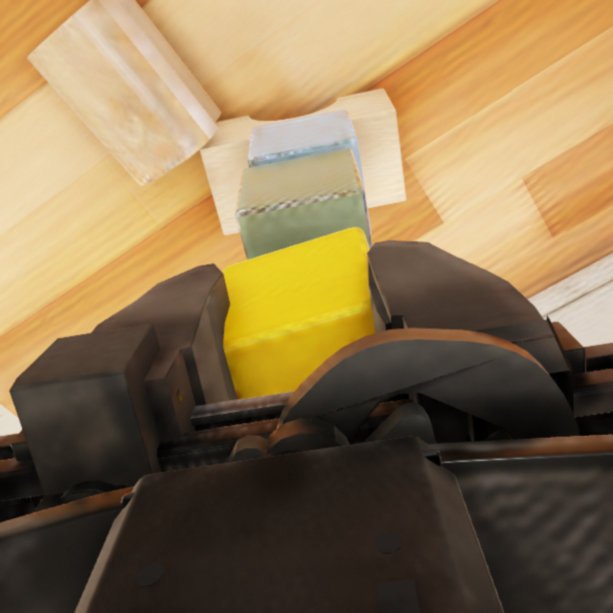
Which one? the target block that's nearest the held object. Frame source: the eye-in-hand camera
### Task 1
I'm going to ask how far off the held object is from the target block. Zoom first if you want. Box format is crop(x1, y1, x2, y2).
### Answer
crop(150, 110, 440, 400)
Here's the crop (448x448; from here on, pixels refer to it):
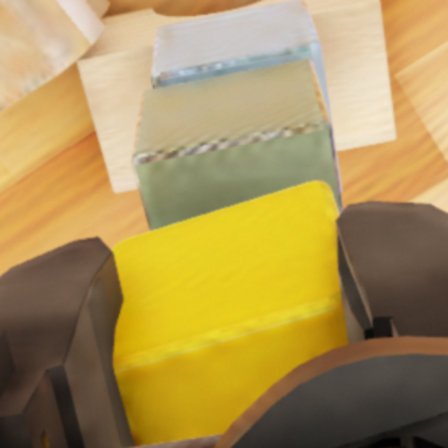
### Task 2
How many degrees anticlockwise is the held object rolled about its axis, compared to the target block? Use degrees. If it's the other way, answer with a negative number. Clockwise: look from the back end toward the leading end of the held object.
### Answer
7
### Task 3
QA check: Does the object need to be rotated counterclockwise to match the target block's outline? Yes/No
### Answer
No
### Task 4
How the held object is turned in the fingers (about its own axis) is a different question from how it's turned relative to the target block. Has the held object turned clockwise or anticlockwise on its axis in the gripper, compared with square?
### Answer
anticlockwise
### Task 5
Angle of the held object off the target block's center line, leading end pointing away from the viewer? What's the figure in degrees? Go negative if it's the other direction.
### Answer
1
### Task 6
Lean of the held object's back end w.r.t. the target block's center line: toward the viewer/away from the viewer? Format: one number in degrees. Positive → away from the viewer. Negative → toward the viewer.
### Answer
-1
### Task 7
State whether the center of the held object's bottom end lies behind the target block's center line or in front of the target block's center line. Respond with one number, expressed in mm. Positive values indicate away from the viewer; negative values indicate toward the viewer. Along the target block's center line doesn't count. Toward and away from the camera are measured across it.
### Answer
-2
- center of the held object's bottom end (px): (251, 303)
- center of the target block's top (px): (247, 228)
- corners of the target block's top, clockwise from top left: (128, 158), (331, 119), (357, 292), (172, 325)
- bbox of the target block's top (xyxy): [128, 119, 357, 325]
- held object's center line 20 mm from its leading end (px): (257, 392)
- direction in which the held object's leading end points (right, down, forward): [-0.03, -0.52, 0.86]
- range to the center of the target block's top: 15.6 cm
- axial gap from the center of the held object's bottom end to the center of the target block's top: 25 mm
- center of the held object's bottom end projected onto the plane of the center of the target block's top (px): (244, 218)
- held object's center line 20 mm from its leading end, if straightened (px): (259, 394)
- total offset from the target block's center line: 2 mm
